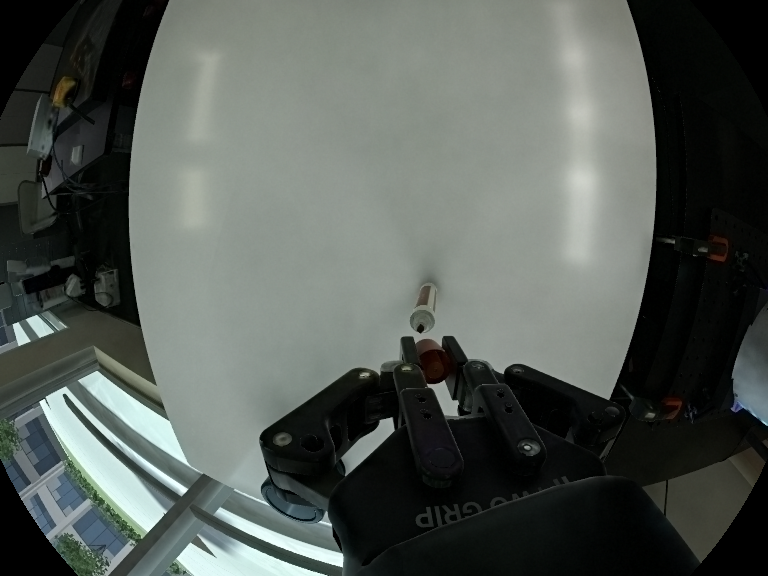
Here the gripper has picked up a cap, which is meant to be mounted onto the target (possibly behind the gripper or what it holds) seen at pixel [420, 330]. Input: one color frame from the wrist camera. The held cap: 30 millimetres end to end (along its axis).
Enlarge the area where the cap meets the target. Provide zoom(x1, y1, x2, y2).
zoom(390, 320, 490, 420)
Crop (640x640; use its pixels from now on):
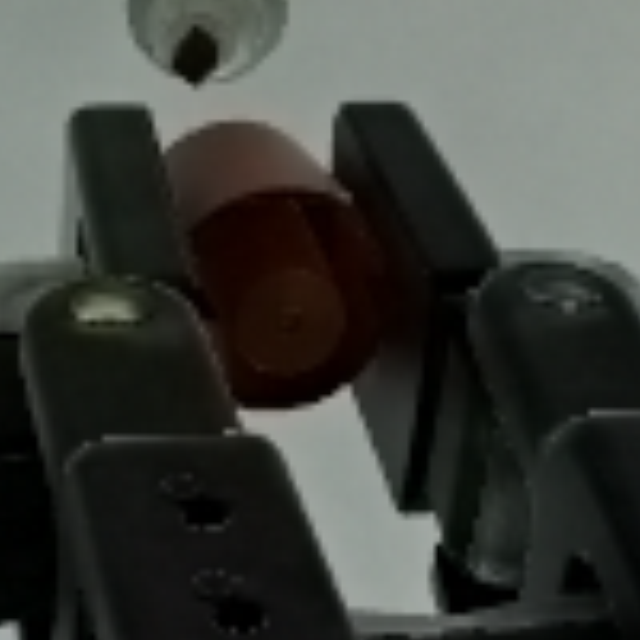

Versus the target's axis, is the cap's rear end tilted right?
yes

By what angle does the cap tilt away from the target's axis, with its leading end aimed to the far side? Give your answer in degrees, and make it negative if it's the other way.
11

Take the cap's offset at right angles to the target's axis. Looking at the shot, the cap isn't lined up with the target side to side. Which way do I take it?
Left

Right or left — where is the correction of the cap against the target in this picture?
Left

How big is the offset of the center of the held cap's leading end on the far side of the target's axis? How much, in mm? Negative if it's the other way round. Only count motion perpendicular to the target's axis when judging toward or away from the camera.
6.7

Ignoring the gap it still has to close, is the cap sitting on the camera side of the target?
No
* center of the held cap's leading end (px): (231, 212)
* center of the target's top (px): (193, 67)
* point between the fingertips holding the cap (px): (234, 199)
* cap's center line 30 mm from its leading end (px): (288, 320)
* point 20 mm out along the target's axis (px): (175, 146)
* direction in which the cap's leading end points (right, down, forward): [-0.01, -0.07, 1.00]
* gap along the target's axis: 17.7 mm
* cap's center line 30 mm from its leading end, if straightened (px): (206, 374)
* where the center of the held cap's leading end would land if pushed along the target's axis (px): (242, 137)
